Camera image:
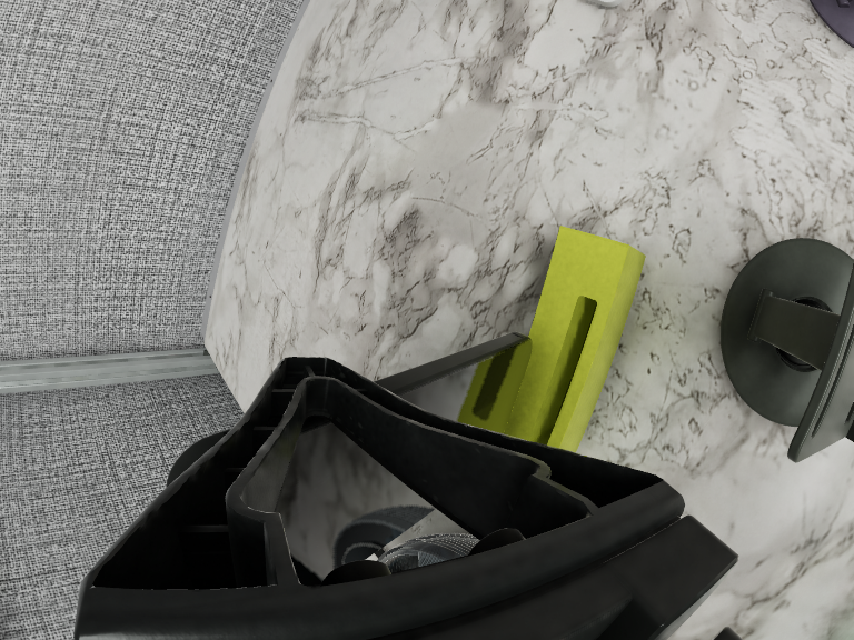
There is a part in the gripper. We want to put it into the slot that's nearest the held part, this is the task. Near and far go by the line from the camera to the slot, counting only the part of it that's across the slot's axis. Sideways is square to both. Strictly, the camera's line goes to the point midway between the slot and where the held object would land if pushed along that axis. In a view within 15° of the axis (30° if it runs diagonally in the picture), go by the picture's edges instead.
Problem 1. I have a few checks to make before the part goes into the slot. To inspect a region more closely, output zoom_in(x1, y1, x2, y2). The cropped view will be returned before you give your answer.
zoom_in(210, 170, 680, 640)
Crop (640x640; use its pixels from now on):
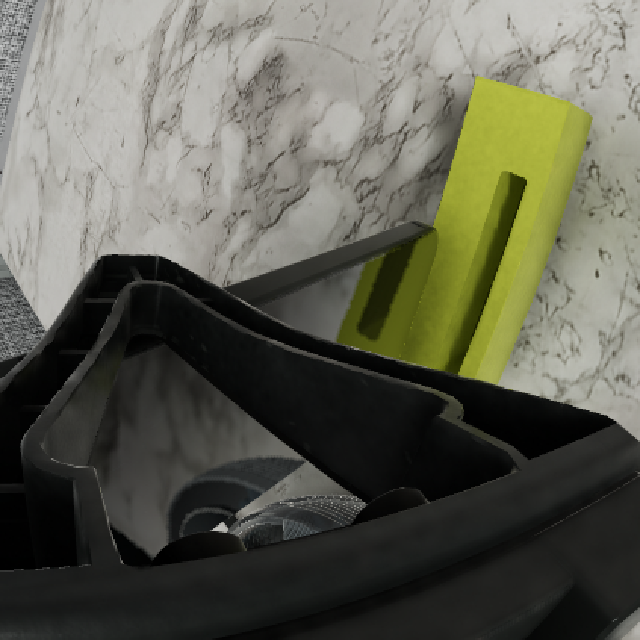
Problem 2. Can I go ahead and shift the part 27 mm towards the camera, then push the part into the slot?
Not yet. Swing the part's back end 5.6° up in the image, pivoting on its leading end. Roll it 2.3° counterclockwise, as seen from its back end. Then make that move, and push it straight in.
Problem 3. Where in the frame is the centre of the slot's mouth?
(478, 283)
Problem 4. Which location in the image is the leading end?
(405, 314)
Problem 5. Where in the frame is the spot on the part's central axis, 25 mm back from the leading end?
(366, 339)
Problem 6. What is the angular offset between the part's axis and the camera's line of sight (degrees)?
32.9
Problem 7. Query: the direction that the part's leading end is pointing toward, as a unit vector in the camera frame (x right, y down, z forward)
[0.61, -0.14, 0.78]
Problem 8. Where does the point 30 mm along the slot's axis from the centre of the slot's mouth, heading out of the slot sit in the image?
(439, 300)
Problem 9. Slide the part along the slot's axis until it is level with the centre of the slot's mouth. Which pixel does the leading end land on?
(411, 312)
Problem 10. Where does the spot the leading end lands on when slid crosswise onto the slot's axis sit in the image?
(473, 285)
